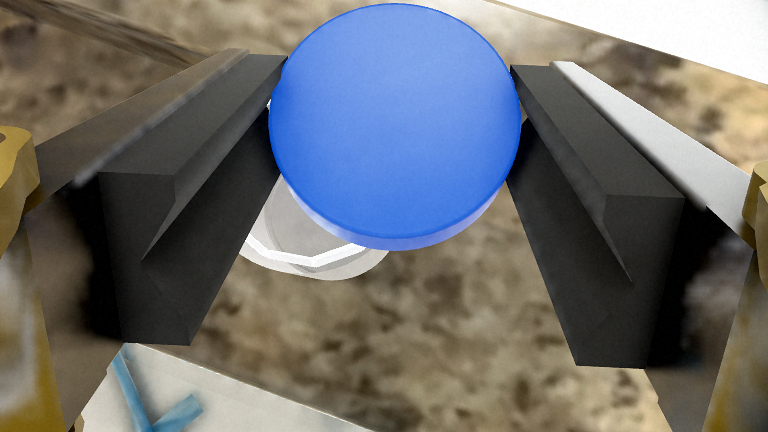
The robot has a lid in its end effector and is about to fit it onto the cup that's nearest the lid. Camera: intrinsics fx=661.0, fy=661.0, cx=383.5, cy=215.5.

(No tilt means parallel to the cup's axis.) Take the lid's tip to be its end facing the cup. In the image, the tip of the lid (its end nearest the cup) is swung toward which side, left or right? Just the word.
left

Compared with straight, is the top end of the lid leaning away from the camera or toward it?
Away

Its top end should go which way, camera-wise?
Toward the camera.

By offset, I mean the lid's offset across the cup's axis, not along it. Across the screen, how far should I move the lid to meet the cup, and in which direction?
19 mm to the left

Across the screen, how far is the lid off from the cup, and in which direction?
19 mm to the right
